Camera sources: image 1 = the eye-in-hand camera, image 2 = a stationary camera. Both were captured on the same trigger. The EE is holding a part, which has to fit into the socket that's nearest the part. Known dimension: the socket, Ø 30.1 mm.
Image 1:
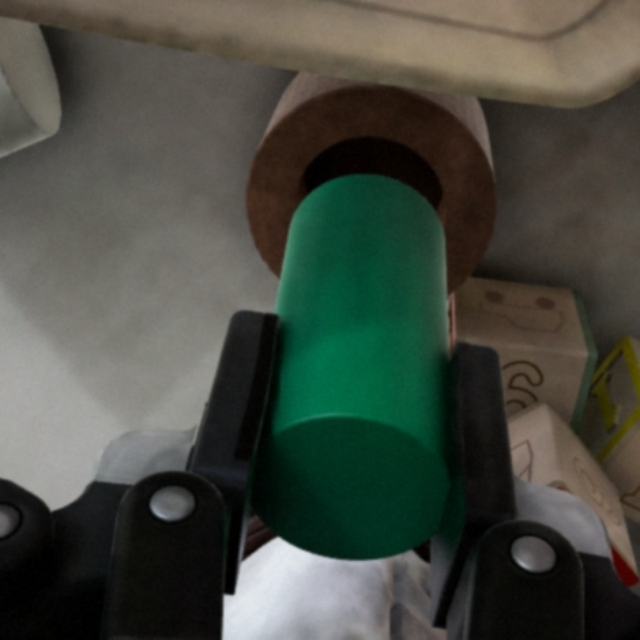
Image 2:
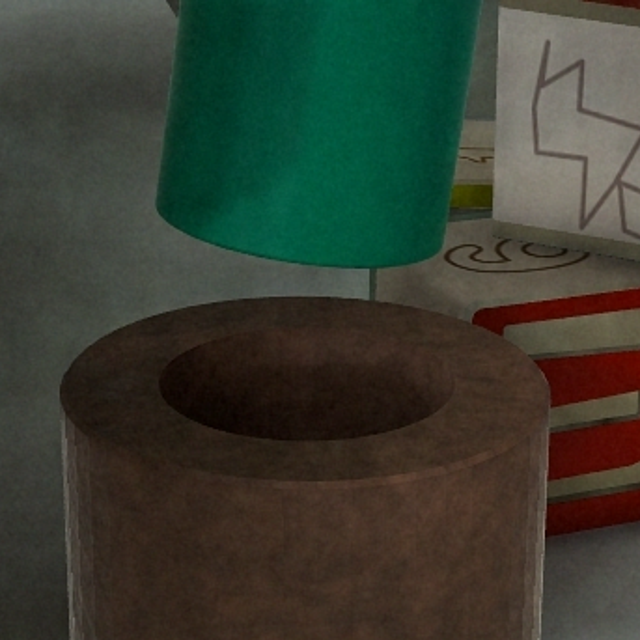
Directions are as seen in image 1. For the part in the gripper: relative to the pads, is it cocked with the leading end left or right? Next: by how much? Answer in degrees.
1 degree left

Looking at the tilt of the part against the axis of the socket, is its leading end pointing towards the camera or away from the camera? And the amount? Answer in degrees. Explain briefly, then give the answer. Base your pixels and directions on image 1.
Leading end at [366, 242]
50 mm back along its center line: [351, 437]
If it were straight, that would be at [346, 394]
The difference has a component of 43.5 px away from the camera
At about 5.91 px/mm, that's 43.5 / 5.91 = 7.4 mm
Its rear end leans asin(7.4 / 50) = 9° that way, so its leading end points towards the camera
Final answer: 9 degrees towards

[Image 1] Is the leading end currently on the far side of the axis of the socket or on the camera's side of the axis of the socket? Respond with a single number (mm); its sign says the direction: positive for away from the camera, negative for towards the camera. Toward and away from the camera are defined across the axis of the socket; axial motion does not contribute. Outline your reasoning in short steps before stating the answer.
Image 1: leading end at [366, 242], socket at [369, 210]
Image 2: leading end at [300, 226], socket at [308, 381]
Let g be the gap along the axis, d the offset away from image 1's camera, and s the offset to the right in image 1
s ≈ 0.2 mm
In image 1 it looks 5.8 mm out along the axis: 0.39 g + 0.92 d = 5.8
In image 2 it looks 15.2 mm out along the axis: 0.92 g + 0.14 d + 0.36 s = 15.2
Solving: g = 16.6 mm, d = -0.7 mm
Final answer: -0.7

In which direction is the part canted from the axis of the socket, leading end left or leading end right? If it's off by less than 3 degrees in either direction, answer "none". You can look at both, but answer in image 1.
none

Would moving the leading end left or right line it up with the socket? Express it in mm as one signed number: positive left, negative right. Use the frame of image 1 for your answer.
0.2

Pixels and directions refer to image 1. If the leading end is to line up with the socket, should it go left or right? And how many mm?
0.2 mm left
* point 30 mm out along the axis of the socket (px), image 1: [360, 279]
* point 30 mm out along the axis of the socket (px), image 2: [308, 93]
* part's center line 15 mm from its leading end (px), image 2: [320, 77]
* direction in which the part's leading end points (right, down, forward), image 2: [-0.17, 0.92, 0.34]
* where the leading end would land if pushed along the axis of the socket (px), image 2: [300, 381]
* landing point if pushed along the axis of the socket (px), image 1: [371, 206]

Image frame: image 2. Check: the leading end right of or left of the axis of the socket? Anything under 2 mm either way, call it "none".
none
